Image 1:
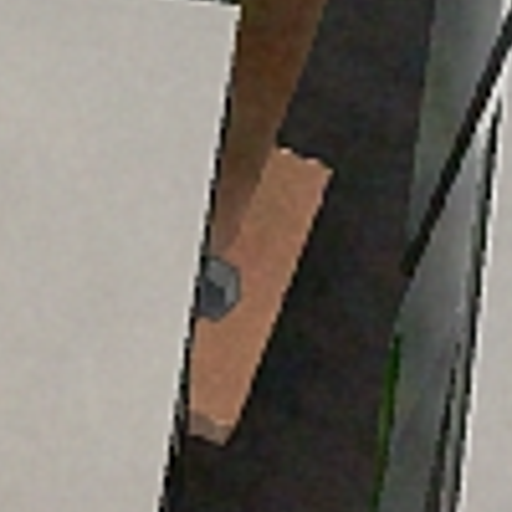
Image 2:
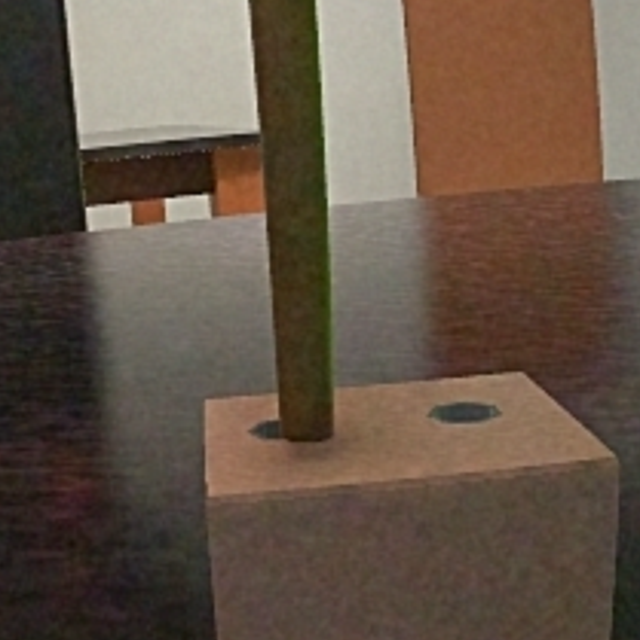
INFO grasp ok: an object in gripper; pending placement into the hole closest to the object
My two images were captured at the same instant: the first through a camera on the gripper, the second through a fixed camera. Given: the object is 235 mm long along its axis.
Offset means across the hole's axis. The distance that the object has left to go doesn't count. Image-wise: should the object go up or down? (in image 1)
Down
